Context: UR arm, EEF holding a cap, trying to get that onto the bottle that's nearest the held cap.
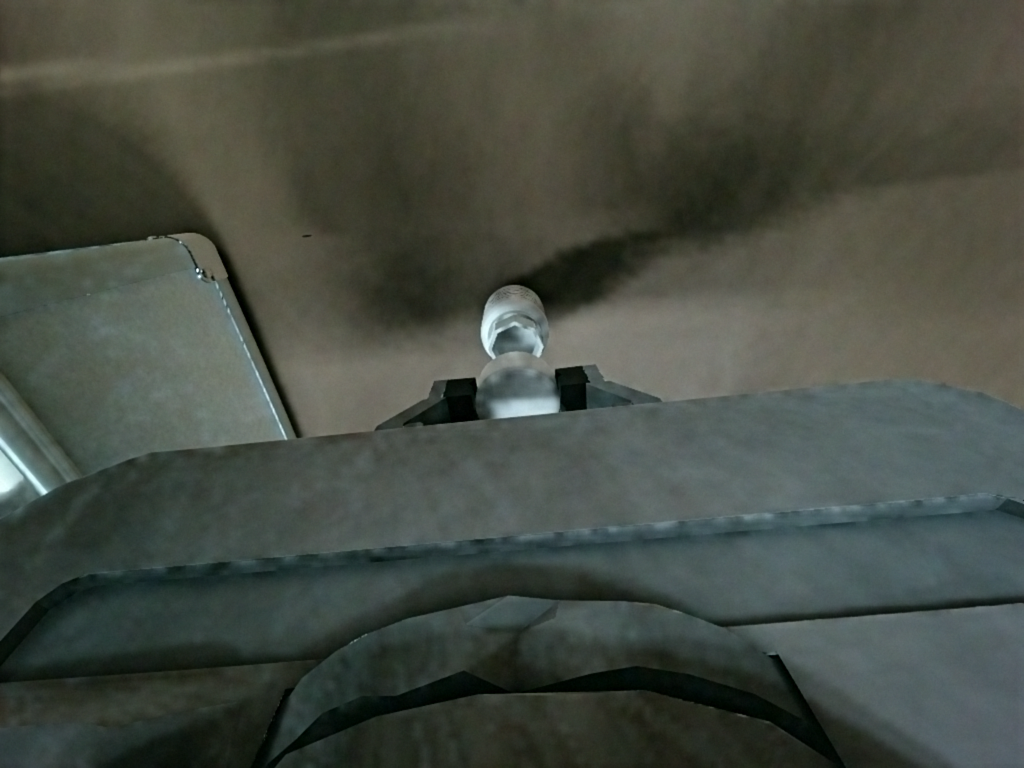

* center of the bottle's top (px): [515, 348]
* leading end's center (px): [517, 387]
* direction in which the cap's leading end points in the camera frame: [0.00, -0.44, 0.90]
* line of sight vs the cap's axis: 26.8°
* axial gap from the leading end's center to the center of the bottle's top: 29.8 mm
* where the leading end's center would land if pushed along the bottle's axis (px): [515, 356]
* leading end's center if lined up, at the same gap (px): [516, 378]
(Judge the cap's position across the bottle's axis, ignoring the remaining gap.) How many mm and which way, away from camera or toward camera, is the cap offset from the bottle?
4.0 mm away from the camera.
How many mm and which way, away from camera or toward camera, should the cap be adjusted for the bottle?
4.0 mm toward the camera.
